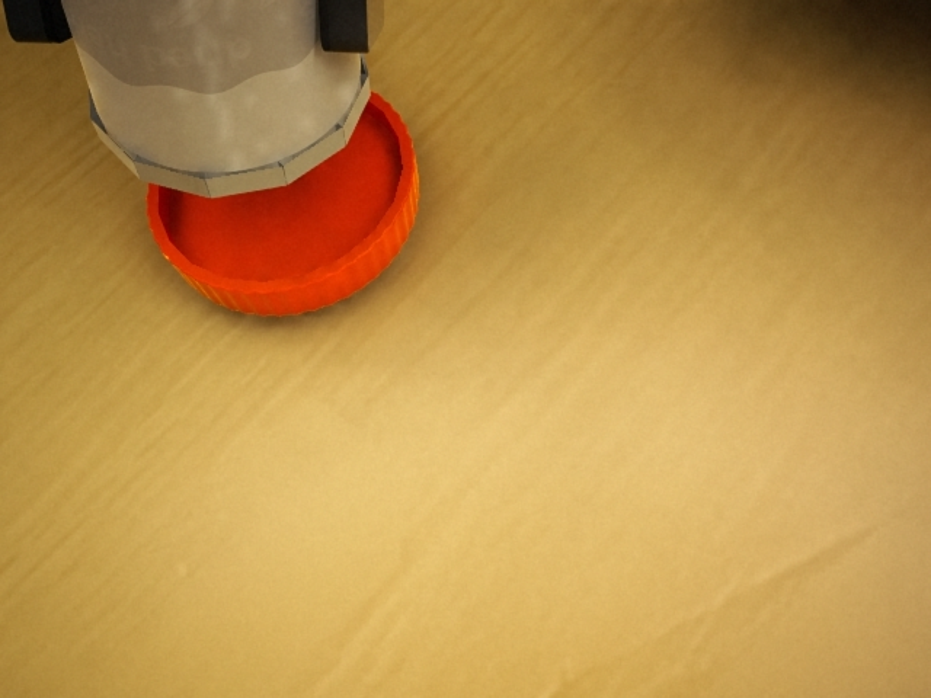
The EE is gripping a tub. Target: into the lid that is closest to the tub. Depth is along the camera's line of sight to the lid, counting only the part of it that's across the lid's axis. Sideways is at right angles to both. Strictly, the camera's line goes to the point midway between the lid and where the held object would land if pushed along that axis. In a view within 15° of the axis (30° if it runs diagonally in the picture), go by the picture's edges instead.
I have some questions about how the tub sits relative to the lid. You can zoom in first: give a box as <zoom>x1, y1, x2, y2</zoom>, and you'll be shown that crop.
<zoom>0, 0, 510, 510</zoom>
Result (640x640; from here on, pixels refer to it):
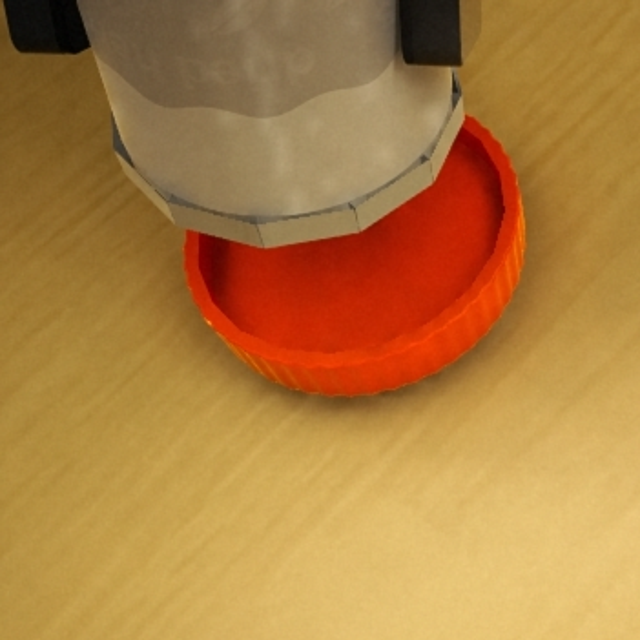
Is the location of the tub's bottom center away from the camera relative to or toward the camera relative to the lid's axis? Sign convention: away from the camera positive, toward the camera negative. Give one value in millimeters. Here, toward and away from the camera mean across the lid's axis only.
-0.3
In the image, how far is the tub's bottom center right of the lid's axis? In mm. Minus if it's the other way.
-1.0
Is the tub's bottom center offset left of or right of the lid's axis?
Left
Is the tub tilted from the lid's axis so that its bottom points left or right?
Left
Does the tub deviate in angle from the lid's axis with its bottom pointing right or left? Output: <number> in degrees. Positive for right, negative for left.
-8
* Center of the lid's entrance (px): x=349, y=219
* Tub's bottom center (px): x=292, y=113
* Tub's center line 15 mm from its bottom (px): x=268, y=23
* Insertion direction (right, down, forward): [0.12, 0.47, 0.88]
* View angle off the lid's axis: 42°
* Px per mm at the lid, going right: 6.7
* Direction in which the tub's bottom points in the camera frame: [-0.01, 0.50, 0.86]
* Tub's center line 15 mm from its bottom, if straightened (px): x=252, y=27
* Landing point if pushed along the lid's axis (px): x=344, y=223
